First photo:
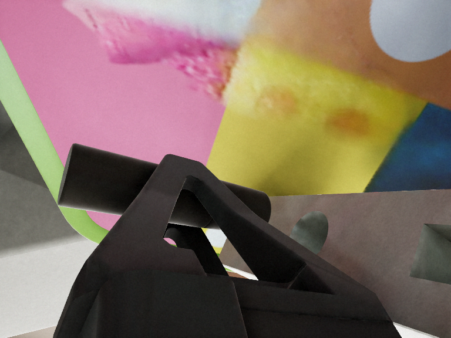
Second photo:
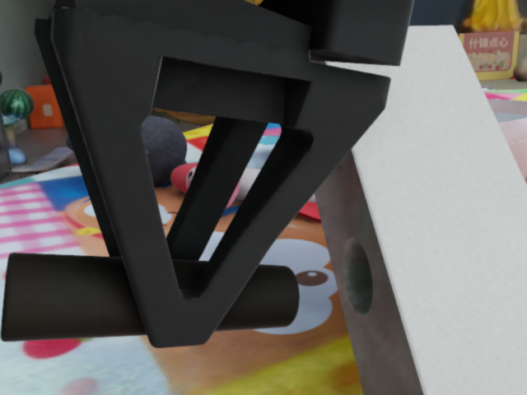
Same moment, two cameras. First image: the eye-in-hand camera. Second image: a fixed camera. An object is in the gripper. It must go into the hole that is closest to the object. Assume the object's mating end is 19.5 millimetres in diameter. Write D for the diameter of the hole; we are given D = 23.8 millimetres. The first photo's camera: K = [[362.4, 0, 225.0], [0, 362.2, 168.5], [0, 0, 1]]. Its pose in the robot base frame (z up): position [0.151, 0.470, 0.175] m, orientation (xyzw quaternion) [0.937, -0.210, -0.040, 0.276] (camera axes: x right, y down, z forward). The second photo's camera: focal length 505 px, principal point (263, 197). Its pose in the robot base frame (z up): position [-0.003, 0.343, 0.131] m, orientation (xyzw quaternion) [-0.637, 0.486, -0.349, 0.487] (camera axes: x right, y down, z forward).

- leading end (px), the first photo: (259, 213)
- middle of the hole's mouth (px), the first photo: (307, 236)
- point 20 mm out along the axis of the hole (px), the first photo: (271, 215)
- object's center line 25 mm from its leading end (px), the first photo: (204, 202)
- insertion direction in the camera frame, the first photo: [0.81, 0.48, 0.34]
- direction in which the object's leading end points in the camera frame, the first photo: [0.87, 0.22, 0.44]
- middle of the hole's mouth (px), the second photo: (356, 276)
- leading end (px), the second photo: (285, 296)
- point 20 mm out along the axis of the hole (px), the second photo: (294, 284)
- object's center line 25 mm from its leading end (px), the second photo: (205, 296)
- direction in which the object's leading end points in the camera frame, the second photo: [0.90, 0.08, 0.42]
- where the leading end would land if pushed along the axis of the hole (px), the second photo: (360, 286)
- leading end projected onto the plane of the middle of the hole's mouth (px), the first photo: (301, 237)
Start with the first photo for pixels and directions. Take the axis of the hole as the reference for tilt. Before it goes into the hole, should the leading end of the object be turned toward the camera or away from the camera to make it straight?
toward
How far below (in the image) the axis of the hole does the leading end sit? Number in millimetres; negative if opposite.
+1.5
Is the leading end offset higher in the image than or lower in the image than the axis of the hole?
lower
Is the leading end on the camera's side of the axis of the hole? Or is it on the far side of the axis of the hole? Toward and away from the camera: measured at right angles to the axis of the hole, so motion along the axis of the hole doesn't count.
far side
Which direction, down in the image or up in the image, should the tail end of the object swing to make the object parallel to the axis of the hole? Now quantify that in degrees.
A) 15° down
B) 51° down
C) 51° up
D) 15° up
D
